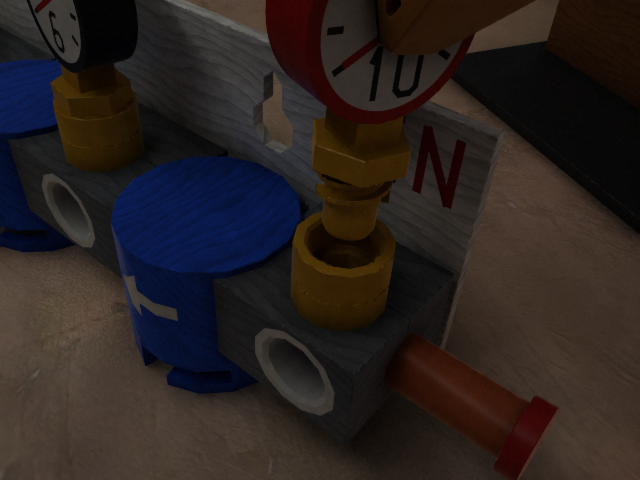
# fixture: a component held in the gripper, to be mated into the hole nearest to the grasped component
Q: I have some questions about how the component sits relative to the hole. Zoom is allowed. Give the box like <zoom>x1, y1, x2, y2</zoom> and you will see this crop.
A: <zoom>200, 60, 470, 330</zoom>
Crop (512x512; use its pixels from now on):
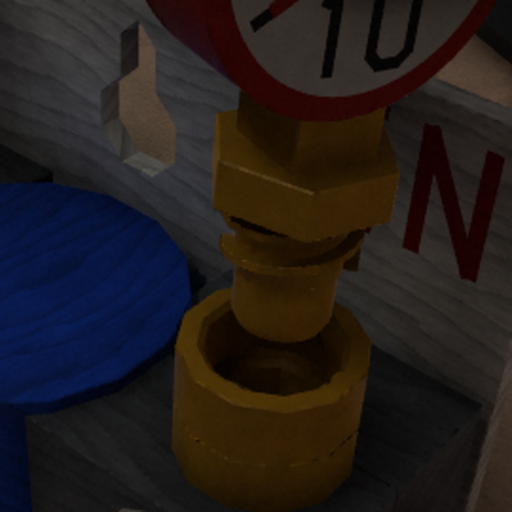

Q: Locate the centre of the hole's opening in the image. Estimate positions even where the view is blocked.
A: (274, 342)

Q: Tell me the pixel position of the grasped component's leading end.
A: (279, 316)

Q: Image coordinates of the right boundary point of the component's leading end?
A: (327, 323)

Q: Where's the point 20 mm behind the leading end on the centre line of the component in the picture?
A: (297, 200)

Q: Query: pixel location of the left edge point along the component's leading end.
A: (231, 310)

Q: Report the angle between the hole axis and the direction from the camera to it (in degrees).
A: 49

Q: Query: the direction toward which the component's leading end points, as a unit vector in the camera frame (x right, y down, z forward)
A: [-0.10, 0.80, 0.59]

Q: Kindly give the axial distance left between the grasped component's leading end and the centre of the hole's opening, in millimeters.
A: 5

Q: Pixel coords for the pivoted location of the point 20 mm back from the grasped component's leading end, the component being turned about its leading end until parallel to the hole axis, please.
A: (291, 205)

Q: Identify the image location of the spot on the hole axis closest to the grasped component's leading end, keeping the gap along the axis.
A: (276, 318)

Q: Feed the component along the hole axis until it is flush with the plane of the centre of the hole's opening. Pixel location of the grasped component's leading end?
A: (276, 340)

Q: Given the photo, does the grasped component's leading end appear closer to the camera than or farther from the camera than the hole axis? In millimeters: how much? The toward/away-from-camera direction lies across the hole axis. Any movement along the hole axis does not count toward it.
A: 0 mm

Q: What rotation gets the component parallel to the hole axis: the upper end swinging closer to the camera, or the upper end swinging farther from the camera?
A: Closer

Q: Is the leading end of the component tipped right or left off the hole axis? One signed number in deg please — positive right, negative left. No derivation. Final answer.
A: -2

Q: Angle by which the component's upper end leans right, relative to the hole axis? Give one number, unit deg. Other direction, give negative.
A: 2

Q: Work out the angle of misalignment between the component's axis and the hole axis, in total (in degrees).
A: 5
